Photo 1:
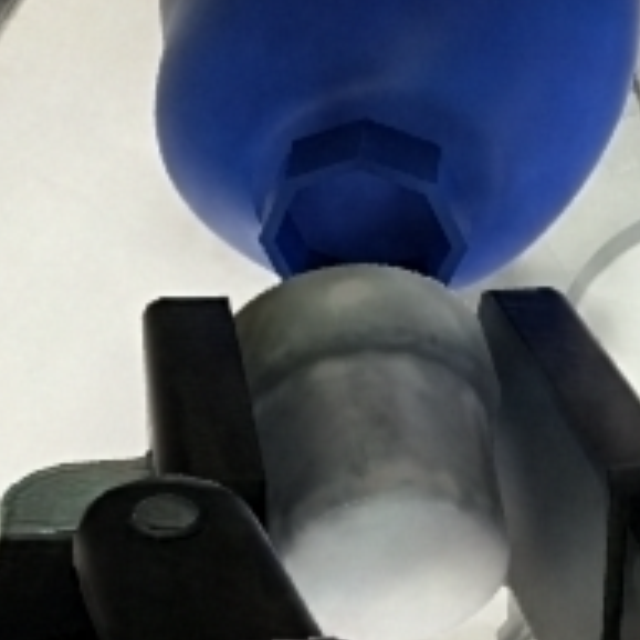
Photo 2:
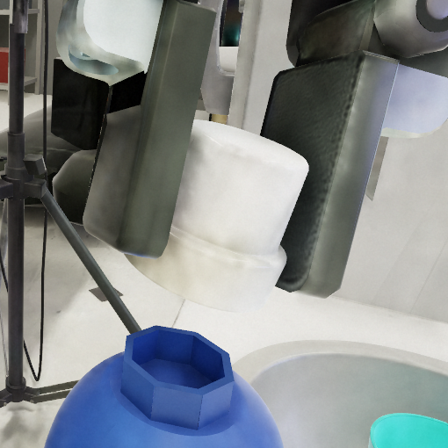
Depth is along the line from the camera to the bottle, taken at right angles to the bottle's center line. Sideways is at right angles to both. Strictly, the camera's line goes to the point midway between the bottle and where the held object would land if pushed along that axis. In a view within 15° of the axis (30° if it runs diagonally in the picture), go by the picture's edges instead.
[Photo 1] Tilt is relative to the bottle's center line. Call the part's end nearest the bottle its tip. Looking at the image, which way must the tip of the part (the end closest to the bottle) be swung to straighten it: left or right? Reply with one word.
right
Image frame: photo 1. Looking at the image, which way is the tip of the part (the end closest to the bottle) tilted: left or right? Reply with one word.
left
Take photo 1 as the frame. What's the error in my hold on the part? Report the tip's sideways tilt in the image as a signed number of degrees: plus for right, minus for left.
-14.2°
